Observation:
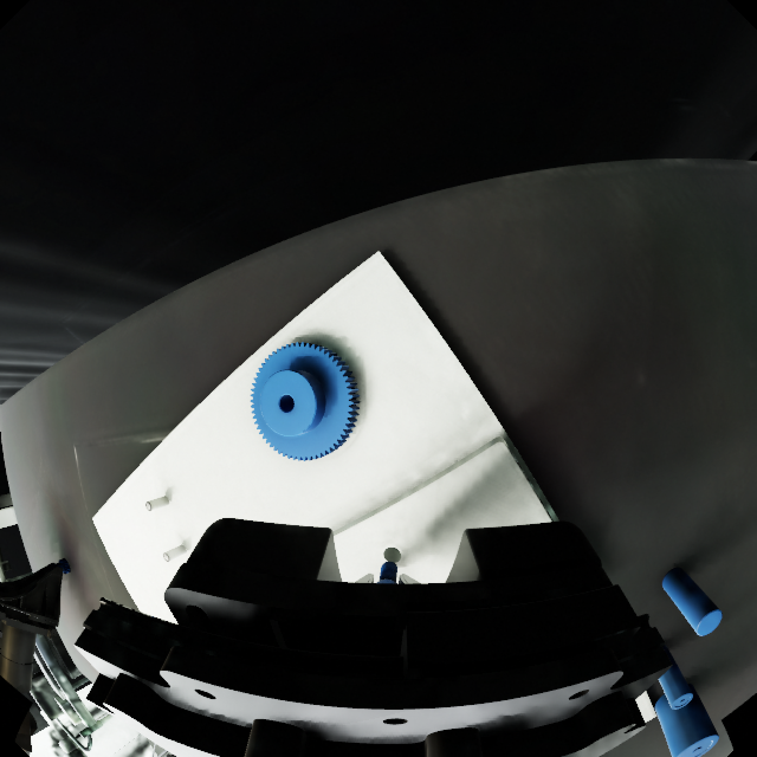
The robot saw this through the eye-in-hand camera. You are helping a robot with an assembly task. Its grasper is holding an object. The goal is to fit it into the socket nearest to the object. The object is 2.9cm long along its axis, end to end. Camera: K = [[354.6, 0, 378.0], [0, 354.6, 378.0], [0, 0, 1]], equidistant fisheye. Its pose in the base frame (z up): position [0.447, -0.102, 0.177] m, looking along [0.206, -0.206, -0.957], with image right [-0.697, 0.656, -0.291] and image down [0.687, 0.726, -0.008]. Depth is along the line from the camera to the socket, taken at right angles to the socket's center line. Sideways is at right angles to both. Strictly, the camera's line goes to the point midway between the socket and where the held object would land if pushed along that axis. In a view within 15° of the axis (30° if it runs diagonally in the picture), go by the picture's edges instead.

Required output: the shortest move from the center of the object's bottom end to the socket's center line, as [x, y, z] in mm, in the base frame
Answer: [-4.2, -3.7, 0.0]
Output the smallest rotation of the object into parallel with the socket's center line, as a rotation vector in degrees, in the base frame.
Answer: [9, 8, 0]
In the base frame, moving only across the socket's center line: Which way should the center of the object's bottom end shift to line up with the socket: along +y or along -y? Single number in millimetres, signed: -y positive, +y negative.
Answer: 4
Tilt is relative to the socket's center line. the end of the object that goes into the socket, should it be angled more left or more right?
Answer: right
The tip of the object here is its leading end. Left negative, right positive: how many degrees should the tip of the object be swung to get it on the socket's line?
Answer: 12°
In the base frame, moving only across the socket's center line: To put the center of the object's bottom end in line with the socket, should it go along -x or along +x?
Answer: -x
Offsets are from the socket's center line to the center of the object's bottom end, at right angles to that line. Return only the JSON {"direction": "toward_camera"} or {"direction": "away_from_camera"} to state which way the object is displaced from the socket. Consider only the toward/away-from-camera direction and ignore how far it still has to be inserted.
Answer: {"direction": "away_from_camera"}
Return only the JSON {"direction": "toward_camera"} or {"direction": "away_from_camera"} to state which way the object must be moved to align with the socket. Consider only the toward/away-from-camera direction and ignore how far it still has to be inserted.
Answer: {"direction": "toward_camera"}
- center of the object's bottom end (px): (389, 567)
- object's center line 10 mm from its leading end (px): (388, 578)
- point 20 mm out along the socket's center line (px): (380, 574)
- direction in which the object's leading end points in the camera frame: [0.08, -0.01, 1.00]
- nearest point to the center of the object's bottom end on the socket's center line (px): (390, 558)
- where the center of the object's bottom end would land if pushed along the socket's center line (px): (391, 564)
